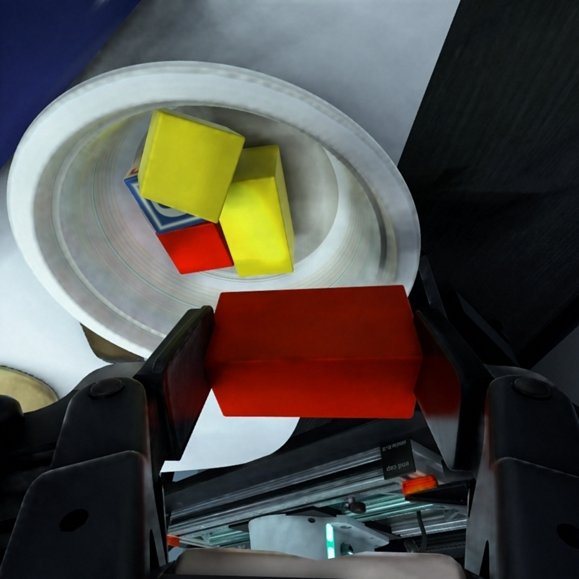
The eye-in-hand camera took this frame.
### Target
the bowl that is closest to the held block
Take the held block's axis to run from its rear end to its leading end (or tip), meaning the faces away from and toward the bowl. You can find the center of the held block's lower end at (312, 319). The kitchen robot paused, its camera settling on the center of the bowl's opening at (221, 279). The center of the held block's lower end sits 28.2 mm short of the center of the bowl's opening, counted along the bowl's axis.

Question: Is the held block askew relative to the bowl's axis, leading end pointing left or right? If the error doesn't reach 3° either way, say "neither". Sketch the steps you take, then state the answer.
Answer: Leading end at (312, 319)
20 mm back along its center line: (312, 366)
If it were straight, that would be at (313, 371)
The difference has a component of 2.3 px left
At about 3.32 px/mm, that's 2.3 / 3.32 = 0.7 mm
Its rear end leans asin(0.7 / 20) = 2° that way, so its leading end points right
Answer: neither
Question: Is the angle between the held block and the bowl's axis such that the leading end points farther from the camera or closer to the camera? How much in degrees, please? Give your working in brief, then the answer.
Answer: If it were straight, the held block would be seen about 51° from end-on
It's seen about 44° from end-on
Its rear end leans 51 - 44 = 7° closer to the camera, so its leading end points farther from the camera
Answer: 7° farther
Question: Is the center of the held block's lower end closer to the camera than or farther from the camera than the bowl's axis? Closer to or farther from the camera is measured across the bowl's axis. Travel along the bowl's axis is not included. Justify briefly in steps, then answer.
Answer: Leading end at (312, 319), bowl at (221, 279)
Gap along the axis ≈ 28.2 mm
Pushed straight in, it lands at (311, 262)
Its miss has a component of 25.9 px closer to the camera
Scale that way ≈ 1.79 px/mm
Offset = 25.9 / 1.79 = 14.5 mm
Answer: closer
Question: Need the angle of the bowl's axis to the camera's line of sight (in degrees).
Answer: 47
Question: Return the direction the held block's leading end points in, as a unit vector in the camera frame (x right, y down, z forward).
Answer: [0.05, -0.64, 0.76]
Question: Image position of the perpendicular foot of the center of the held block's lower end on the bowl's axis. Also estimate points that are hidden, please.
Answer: (209, 334)
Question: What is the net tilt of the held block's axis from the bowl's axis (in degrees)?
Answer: 7
